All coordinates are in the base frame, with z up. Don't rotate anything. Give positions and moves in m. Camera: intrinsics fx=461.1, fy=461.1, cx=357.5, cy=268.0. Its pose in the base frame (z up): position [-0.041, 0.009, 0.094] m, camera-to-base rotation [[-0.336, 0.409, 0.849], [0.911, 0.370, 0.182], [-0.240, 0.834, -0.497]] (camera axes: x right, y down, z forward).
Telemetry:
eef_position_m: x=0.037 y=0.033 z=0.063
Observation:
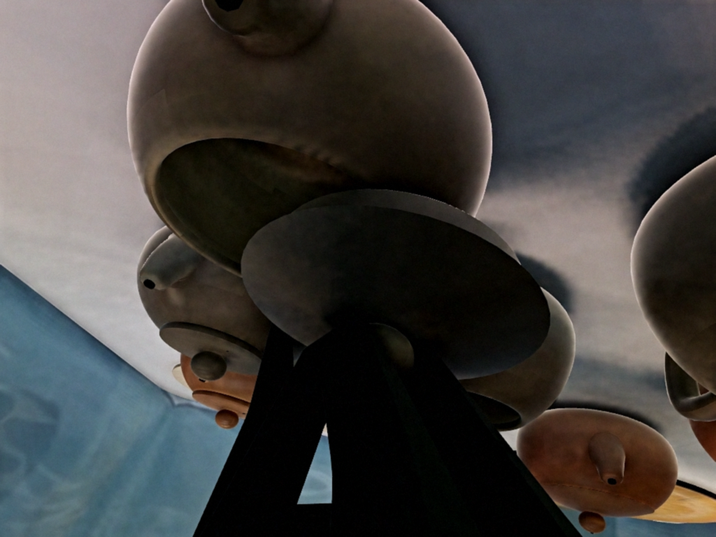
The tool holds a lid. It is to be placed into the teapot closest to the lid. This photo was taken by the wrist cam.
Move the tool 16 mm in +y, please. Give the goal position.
x=0.037 y=0.049 z=0.063
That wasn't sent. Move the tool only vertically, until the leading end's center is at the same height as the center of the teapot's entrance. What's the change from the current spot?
x=0.000 y=0.000 z=-0.004
